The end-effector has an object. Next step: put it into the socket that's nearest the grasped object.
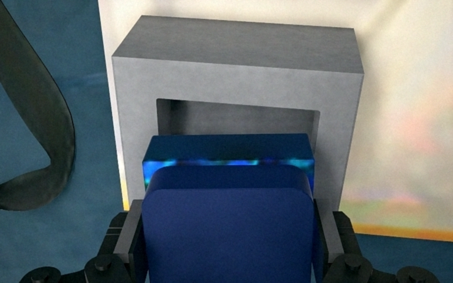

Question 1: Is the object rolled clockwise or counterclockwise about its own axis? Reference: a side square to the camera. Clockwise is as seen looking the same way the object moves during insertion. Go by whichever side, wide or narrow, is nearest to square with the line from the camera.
Counterclockwise
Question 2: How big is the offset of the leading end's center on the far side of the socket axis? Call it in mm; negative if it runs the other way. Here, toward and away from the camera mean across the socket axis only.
10
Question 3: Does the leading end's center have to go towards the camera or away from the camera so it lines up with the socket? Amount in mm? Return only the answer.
10 mm towards
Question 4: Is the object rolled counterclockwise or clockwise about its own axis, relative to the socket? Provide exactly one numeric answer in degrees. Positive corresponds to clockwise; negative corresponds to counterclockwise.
-3
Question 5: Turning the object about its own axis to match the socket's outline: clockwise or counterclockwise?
Clockwise
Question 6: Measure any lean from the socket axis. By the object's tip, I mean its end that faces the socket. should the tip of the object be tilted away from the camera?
no
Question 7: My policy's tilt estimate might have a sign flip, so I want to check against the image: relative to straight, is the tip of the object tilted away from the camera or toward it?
The tip is tilted away from the camera.
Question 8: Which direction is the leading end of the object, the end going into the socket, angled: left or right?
left
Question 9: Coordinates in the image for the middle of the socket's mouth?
(234, 170)
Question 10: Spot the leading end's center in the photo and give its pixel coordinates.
(231, 200)
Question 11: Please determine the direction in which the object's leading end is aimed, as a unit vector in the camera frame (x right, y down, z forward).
[0.03, -0.42, 0.91]
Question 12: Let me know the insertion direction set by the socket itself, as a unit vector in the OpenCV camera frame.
[0.12, -0.56, 0.82]
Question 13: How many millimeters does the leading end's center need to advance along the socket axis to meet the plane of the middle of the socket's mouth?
8 mm
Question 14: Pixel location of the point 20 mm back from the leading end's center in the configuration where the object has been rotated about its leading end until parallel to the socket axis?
(225, 232)
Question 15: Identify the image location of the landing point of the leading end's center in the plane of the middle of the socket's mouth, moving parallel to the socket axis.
(233, 188)
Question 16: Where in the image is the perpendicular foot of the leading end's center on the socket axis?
(232, 181)
